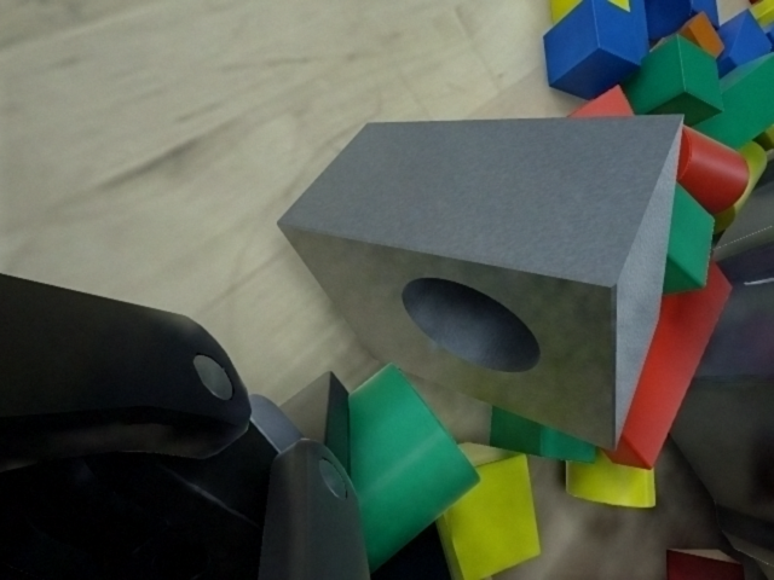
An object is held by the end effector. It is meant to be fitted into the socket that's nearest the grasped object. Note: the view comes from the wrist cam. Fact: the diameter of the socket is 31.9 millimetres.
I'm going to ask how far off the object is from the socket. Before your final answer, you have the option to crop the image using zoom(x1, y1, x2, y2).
zoom(220, 110, 640, 530)
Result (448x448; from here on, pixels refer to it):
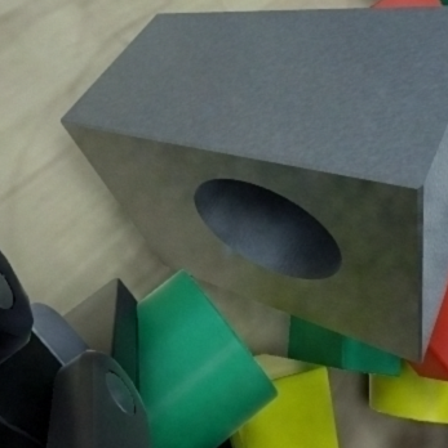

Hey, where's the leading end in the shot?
(229, 328)

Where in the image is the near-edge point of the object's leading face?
(226, 321)

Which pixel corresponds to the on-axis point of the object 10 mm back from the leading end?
(189, 360)

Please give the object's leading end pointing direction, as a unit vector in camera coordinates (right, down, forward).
[0.79, -0.60, 0.11]

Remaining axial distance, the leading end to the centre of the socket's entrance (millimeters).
18.1 mm

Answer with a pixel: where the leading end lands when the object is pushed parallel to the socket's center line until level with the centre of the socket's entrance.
(268, 255)

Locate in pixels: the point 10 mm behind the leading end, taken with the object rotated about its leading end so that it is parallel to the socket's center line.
(204, 374)

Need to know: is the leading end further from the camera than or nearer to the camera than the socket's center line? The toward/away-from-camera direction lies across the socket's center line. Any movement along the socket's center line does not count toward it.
Further

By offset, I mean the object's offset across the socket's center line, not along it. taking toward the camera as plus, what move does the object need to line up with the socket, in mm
+8.4 mm

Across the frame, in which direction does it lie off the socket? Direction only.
right

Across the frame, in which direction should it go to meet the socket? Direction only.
left

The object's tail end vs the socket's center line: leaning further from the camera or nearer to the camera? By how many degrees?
13 deg further

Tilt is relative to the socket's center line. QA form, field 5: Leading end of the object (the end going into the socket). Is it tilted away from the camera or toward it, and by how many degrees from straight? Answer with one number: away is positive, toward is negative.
-13°

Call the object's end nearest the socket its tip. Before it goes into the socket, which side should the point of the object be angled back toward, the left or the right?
It should be angled back toward the left.
